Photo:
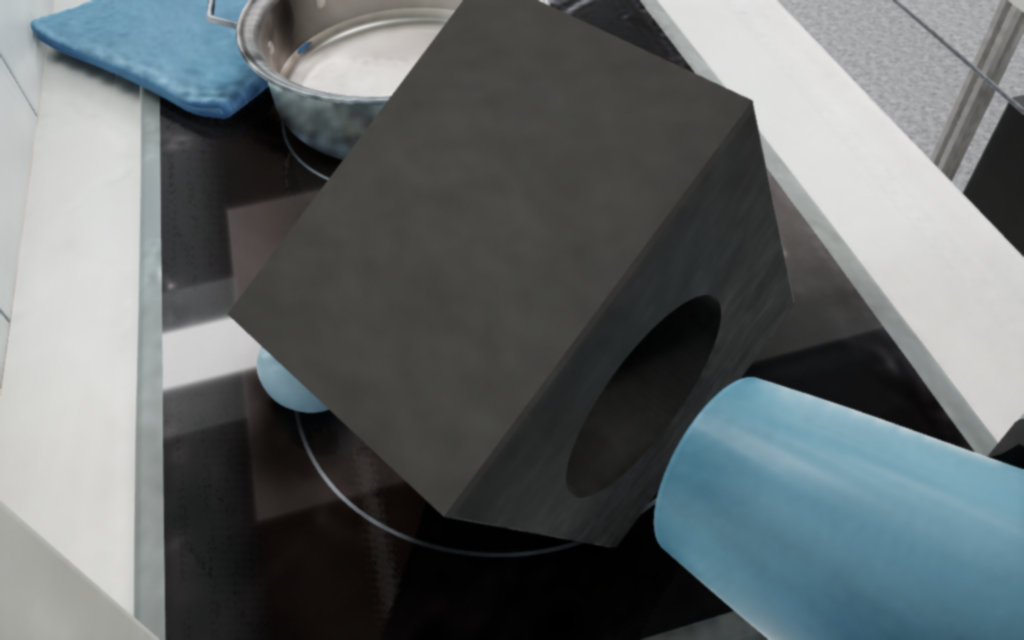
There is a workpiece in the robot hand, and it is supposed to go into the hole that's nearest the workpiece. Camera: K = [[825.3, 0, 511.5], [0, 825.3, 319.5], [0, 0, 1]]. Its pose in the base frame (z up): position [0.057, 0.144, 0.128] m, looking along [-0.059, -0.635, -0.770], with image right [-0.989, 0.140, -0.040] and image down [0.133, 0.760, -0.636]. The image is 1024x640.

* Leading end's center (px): [714, 465]
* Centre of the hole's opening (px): [647, 399]
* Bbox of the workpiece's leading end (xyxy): [652, 375, 769, 551]
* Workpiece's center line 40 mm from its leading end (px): [968, 608]
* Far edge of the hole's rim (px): [672, 419]
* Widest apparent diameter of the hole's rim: 243 px
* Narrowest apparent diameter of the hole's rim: 74 px
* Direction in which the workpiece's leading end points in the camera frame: [-0.68, -0.36, 0.63]
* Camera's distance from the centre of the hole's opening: 14.0 cm
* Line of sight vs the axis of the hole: 72.9°
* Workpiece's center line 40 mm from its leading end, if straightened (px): [950, 637]
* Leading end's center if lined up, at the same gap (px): [718, 450]
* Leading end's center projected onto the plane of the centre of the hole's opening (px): [644, 414]

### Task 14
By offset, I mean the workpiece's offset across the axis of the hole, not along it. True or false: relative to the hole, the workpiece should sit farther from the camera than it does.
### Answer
False

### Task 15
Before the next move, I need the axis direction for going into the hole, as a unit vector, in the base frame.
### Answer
[0.61, -0.79, 0.00]

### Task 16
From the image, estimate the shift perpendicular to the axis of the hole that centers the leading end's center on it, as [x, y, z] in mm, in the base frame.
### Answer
[0.0, 0.0, 4.6]

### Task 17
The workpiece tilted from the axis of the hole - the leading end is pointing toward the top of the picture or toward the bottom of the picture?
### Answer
Down

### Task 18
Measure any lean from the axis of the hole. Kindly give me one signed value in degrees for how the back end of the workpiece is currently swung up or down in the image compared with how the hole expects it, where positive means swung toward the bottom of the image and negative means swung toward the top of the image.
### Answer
-6.4°

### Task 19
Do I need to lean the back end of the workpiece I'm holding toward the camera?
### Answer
No.

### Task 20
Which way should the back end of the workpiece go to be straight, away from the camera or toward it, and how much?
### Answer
Away from the camera, 11.5 degrees.
